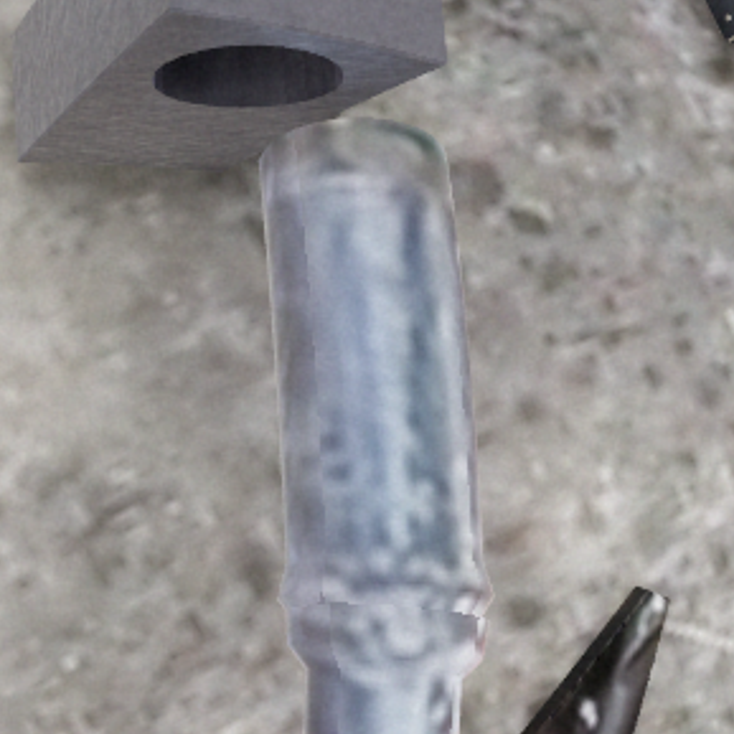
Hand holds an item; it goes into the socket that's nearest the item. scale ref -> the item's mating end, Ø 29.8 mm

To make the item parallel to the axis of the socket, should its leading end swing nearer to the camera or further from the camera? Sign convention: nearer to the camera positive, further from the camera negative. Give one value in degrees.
12.9
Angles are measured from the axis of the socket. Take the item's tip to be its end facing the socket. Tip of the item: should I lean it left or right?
Right.
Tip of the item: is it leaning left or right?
Left.
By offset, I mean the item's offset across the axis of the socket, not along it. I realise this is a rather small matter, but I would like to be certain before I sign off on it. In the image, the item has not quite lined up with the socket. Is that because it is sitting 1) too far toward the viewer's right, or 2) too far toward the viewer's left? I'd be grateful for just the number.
1
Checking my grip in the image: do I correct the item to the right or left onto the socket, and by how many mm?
Left, 15.6 mm
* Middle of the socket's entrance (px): x=247, y=78
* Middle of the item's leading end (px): x=352, y=163
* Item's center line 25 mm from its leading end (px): x=368, y=299
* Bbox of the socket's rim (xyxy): [151, 44, 344, 107]
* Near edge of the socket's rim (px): x=240, y=45
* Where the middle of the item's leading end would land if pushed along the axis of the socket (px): x=346, y=75
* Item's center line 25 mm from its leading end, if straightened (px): x=359, y=308
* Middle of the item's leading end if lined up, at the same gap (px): x=253, y=165
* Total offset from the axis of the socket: 15.6 mm
